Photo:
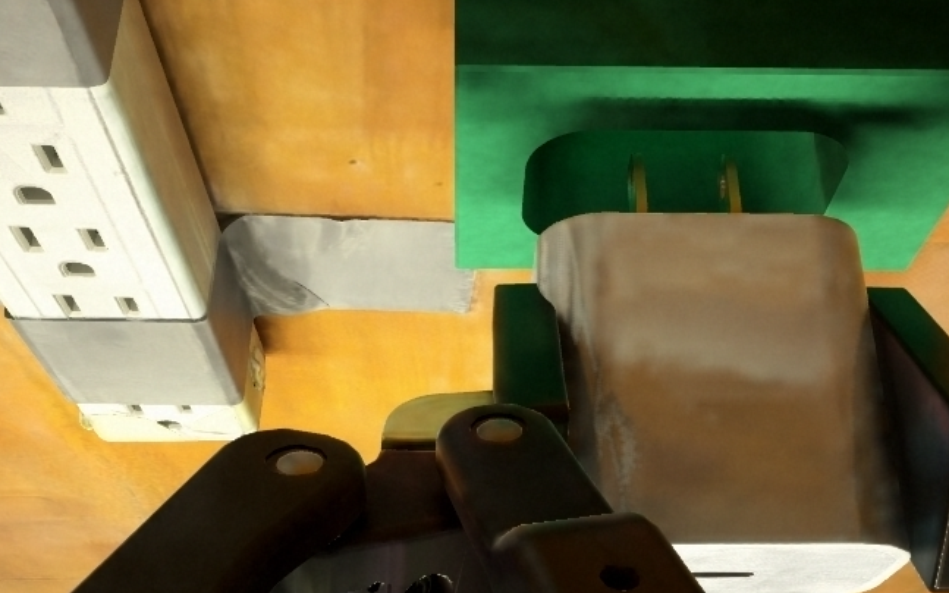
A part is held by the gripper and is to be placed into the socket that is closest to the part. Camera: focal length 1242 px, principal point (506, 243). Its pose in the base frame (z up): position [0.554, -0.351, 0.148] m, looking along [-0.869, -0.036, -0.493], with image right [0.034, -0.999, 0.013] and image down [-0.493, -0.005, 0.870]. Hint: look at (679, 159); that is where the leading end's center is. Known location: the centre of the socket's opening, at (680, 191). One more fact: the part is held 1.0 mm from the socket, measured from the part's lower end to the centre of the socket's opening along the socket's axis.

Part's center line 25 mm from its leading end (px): (694, 322)
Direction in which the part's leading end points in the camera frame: [-0.01, -0.88, 0.48]
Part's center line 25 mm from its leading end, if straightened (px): (695, 320)
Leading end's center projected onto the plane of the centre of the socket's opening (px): (679, 153)

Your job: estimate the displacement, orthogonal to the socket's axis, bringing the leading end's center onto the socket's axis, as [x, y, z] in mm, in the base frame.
[-10.0, -1.7, 0.0]

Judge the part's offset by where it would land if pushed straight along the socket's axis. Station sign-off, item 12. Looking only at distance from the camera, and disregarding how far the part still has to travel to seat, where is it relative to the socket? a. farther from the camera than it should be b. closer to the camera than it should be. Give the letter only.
b

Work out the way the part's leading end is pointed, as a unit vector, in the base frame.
[0.02, 0.00, -1.00]

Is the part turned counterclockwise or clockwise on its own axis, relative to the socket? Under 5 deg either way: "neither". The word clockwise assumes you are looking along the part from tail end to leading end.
neither

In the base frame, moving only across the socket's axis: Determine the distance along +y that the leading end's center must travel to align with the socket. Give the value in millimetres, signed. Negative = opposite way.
-2

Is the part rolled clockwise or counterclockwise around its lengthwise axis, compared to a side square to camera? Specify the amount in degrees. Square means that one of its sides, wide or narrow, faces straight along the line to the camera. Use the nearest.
Clockwise, 12 deg
